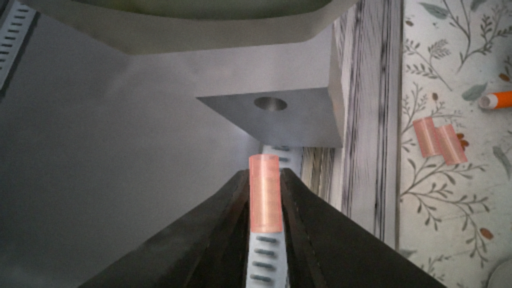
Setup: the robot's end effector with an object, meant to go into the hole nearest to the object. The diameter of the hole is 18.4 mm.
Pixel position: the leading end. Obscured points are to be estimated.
[263, 157]
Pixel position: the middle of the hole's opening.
[270, 104]
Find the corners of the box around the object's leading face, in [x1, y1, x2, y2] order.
[249, 153, 278, 160]
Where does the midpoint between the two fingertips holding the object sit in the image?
[265, 181]
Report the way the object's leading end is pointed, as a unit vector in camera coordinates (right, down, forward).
[-0.02, -0.96, 0.28]
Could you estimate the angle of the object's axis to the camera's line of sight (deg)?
77°
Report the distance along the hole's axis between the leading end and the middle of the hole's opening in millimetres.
30.1 mm
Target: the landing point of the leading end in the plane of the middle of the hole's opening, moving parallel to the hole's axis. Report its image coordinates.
[270, 102]
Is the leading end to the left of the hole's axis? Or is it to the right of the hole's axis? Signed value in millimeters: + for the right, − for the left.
0.1
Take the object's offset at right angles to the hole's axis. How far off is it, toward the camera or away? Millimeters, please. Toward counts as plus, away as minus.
+2.2 mm
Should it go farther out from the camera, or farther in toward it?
Farther out from the camera, 2.2 mm.
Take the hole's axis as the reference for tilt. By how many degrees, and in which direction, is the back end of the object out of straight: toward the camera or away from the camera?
4°, toward the camera
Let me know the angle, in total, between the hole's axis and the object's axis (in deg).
10°
